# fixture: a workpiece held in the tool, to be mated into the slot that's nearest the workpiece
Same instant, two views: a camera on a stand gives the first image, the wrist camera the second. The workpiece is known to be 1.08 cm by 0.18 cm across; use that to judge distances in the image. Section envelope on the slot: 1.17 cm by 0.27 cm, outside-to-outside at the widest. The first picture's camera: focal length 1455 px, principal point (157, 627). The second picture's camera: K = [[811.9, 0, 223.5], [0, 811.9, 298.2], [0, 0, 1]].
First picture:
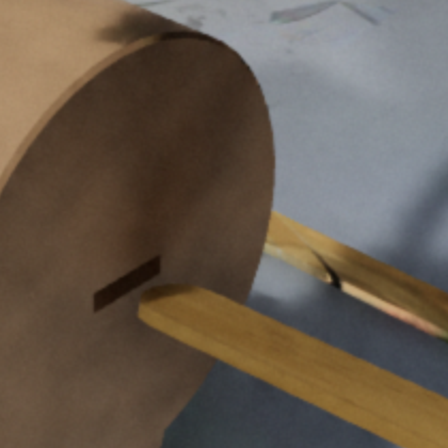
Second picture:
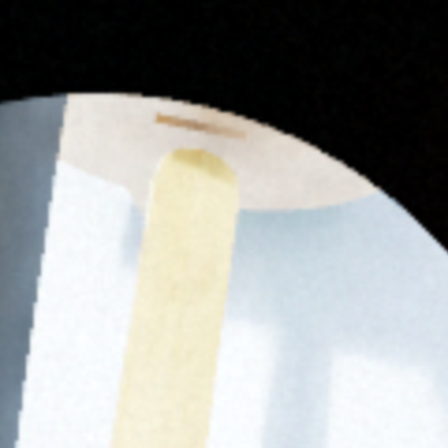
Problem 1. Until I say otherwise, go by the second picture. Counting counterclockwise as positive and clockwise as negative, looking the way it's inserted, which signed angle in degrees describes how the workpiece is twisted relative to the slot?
-13°
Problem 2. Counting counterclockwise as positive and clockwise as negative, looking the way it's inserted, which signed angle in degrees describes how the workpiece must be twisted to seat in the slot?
13°
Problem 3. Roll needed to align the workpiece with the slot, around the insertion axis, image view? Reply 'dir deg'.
ccw 13
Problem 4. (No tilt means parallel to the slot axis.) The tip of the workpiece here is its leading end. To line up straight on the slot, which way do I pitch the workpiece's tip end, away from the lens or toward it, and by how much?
Toward the lens, 2°
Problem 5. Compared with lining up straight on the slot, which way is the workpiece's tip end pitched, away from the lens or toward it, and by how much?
Away from the lens, 2°
